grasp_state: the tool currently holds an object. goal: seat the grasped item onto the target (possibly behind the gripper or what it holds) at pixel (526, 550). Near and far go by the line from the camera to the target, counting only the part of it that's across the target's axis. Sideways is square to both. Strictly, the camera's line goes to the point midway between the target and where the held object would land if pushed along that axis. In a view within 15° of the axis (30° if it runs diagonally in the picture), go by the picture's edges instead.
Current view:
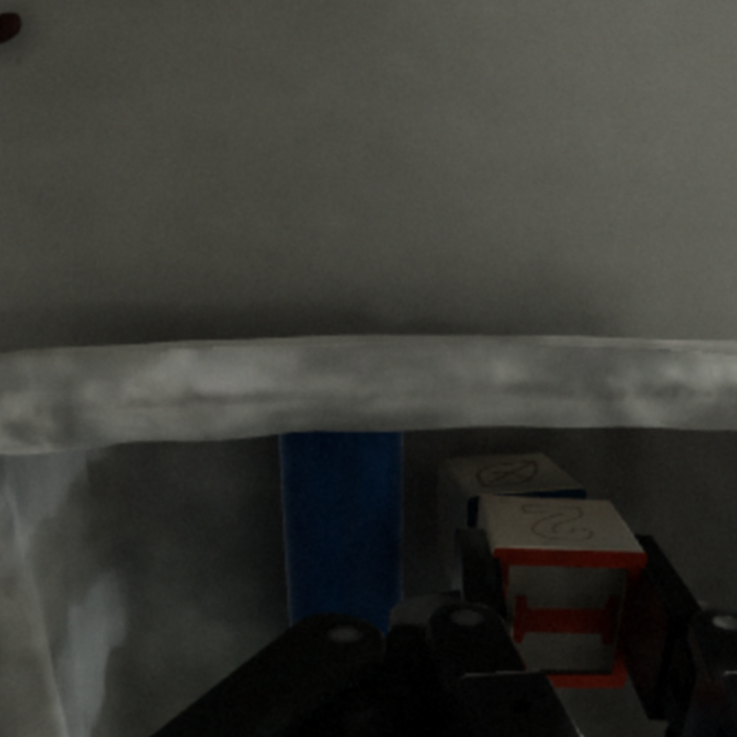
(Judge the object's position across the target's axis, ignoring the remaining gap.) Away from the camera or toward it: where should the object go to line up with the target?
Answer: Away from it
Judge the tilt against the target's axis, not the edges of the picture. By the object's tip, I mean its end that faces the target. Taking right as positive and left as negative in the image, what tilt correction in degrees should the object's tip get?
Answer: -8.6°
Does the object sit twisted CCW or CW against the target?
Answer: It sits twisted 3.1° CW.
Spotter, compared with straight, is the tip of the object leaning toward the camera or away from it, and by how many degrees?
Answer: Away from the camera, 8.1°
